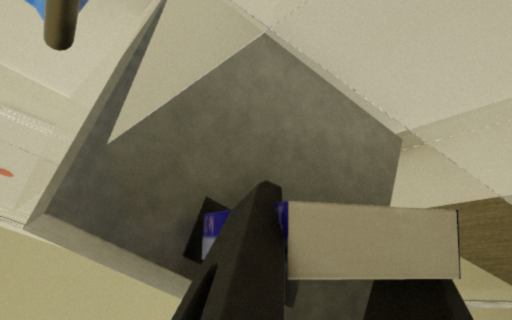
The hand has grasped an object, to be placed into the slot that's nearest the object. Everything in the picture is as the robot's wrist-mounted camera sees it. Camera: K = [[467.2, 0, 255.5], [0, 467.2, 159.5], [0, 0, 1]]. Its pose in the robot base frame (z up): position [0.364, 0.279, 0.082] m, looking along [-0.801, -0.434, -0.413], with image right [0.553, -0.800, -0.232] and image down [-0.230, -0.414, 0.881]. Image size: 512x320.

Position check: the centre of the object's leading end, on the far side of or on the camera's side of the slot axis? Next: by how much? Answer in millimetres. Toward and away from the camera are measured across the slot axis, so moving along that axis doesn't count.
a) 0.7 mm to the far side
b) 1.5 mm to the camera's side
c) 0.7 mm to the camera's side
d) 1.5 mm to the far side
a
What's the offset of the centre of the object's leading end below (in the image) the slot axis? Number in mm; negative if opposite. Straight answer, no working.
-3.7
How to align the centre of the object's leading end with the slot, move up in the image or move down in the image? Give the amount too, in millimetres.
Down, 3.7 mm
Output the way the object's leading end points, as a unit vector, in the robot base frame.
[-0.96, -0.20, -0.18]
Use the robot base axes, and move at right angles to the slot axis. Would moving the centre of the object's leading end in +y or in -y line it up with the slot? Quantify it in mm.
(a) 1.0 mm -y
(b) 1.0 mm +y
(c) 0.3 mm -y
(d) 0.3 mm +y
a
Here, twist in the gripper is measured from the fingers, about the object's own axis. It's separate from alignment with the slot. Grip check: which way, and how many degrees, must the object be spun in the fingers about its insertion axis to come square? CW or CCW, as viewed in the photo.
CW 18.2°
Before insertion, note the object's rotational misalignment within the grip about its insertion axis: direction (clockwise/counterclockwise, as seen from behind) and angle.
Counterclockwise, 18.2°
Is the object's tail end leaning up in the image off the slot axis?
No
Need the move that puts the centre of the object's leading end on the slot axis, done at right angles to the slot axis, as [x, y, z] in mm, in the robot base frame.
[0.0, -1.0, 3.6]
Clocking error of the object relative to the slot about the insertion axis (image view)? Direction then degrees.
CCW 22.6 deg
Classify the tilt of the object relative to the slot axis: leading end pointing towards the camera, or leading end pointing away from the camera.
Away
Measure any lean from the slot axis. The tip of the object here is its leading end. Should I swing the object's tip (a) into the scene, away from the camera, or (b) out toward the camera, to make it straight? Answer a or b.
b
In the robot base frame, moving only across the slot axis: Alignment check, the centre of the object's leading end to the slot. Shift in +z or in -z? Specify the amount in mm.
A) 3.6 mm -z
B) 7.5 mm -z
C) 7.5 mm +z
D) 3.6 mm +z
D
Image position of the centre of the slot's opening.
(250, 254)
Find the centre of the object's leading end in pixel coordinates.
(260, 238)
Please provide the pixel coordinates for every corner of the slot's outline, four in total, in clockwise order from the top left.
(206, 195), (307, 252), (292, 309), (182, 255)
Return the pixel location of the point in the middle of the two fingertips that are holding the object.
(334, 228)
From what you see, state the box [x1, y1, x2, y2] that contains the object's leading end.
[201, 214, 313, 260]
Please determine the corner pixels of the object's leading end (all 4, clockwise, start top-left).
(203, 214), (313, 218), (312, 260), (201, 259)
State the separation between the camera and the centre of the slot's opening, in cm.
12.5 cm
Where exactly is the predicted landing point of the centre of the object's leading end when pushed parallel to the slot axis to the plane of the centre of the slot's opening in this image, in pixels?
(250, 239)
